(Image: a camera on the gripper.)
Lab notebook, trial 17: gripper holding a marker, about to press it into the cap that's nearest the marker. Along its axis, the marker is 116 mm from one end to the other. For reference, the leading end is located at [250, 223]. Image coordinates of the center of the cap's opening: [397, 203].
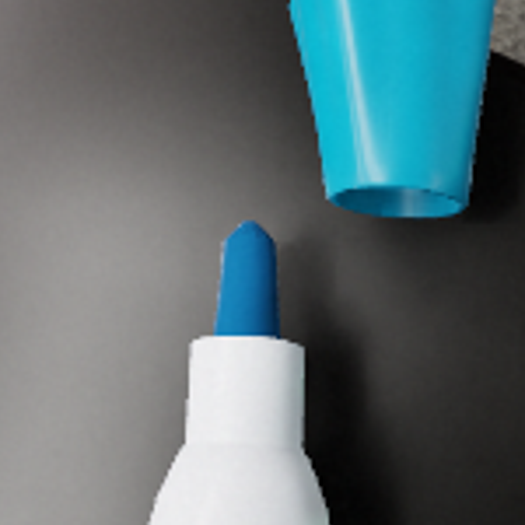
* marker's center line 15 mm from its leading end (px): [246, 379]
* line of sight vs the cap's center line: 76 degrees
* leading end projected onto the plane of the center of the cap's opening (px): [250, 203]
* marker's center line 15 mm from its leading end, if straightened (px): [248, 380]
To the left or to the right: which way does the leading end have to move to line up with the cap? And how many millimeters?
13.1 mm right
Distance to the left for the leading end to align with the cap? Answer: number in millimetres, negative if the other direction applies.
-13.1
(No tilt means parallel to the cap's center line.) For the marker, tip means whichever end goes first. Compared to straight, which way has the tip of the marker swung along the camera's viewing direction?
Away from the camera
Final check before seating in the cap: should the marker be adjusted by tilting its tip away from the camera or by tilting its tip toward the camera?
It should be adjusted by tilting its tip 7° toward the camera.
